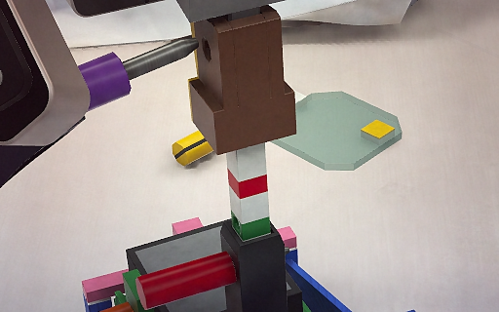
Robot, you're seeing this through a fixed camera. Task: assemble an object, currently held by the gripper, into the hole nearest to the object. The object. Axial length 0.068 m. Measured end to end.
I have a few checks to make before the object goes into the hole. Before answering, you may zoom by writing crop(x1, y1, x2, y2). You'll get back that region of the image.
crop(110, 0, 240, 130)
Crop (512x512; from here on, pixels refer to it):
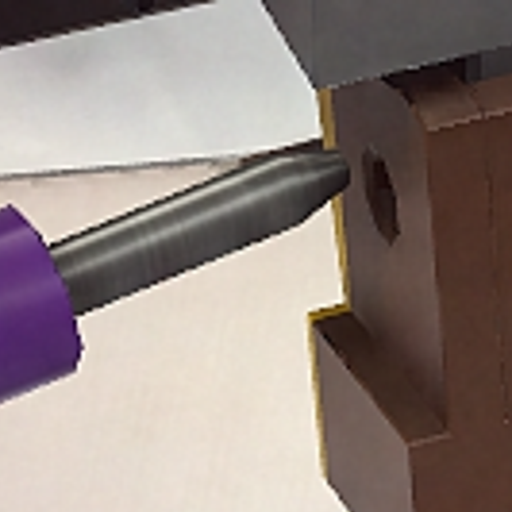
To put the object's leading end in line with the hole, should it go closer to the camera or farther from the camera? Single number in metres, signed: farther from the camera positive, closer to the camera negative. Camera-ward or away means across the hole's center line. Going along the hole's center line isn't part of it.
-0.001
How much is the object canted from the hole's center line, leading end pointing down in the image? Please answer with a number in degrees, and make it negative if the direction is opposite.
-8.2
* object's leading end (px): [343, 166]
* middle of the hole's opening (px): [381, 194]
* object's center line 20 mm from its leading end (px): [146, 246]
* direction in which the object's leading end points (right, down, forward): [0.87, -0.39, 0.29]
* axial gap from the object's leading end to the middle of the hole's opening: 0.003 m
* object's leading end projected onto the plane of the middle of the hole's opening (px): [370, 159]
